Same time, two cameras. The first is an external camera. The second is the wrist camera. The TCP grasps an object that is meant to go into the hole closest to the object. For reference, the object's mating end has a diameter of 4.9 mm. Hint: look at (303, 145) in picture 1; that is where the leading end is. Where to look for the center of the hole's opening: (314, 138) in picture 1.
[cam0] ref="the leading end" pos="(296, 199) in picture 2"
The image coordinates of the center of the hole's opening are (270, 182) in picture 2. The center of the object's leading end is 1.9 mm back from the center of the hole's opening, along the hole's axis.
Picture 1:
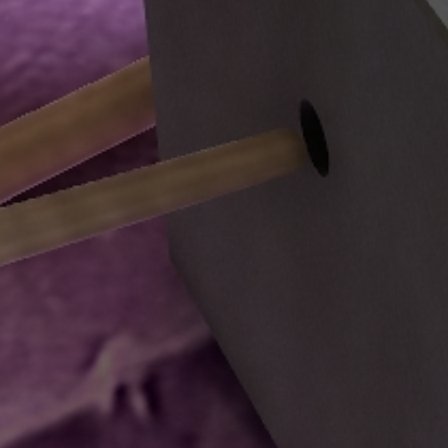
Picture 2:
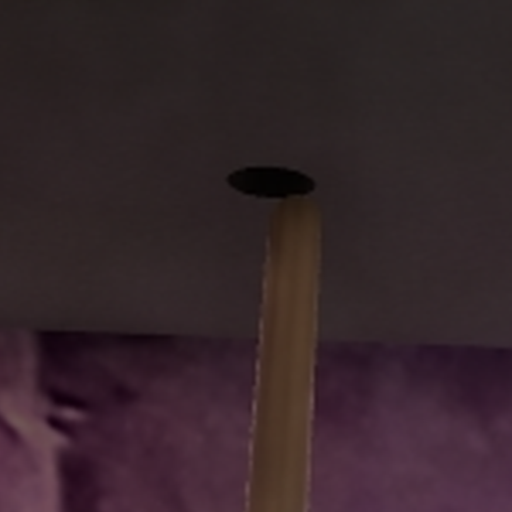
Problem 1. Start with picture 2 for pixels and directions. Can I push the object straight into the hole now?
Not yet. Move the object 2 mm to the left and 2 mm away from the viewer. Then slide it straight in.
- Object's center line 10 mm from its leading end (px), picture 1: (197, 177)
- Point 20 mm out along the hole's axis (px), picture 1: (102, 197)
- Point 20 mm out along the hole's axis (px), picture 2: (248, 425)
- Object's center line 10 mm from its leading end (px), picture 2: (288, 321)
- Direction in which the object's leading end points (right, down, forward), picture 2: [0.08, -0.99, 0.13]
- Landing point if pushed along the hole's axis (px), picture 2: (298, 176)
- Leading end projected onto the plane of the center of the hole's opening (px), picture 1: (323, 139)

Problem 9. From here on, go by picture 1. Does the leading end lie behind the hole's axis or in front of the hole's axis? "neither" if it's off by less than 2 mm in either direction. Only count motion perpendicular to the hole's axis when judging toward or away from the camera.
In front

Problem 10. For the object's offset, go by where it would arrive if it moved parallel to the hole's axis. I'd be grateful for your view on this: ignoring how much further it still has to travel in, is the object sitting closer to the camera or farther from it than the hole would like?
closer

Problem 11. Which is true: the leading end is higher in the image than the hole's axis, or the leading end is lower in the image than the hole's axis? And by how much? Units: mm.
0 mm

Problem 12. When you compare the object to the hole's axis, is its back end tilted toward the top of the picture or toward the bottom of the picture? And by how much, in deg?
1° down
